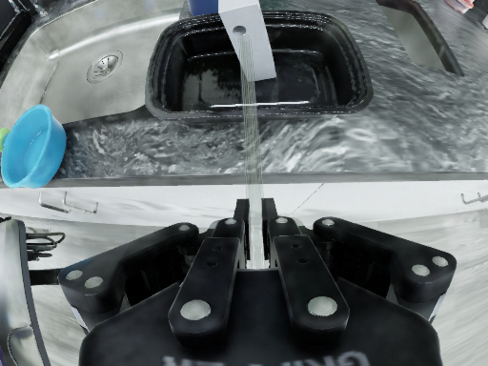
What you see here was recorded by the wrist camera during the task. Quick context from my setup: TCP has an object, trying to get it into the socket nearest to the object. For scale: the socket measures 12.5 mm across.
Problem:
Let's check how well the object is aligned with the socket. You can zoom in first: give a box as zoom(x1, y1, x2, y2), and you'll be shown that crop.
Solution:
zoom(200, 0, 300, 100)
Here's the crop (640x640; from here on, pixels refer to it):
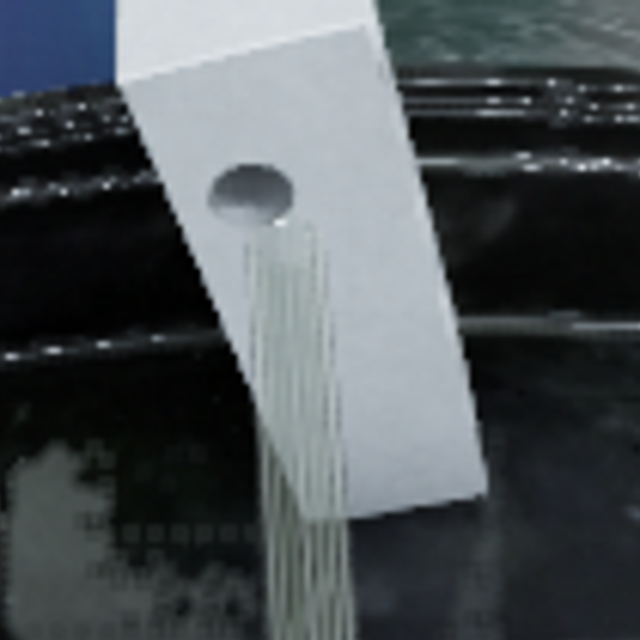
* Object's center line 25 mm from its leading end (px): (293, 358)
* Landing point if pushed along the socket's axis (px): (279, 185)
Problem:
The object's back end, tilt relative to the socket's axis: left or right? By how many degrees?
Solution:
1° left
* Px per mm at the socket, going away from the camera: 5.2
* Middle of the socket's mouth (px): (251, 197)
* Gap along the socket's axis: 14 mm
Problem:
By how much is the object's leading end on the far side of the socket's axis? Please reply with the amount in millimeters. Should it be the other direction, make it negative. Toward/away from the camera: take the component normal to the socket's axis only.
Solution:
-2
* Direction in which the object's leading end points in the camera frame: [-0.04, -0.96, 0.28]
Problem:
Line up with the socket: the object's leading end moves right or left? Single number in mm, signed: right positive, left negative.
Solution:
-4
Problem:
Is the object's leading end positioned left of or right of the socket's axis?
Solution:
Right
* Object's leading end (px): (284, 241)
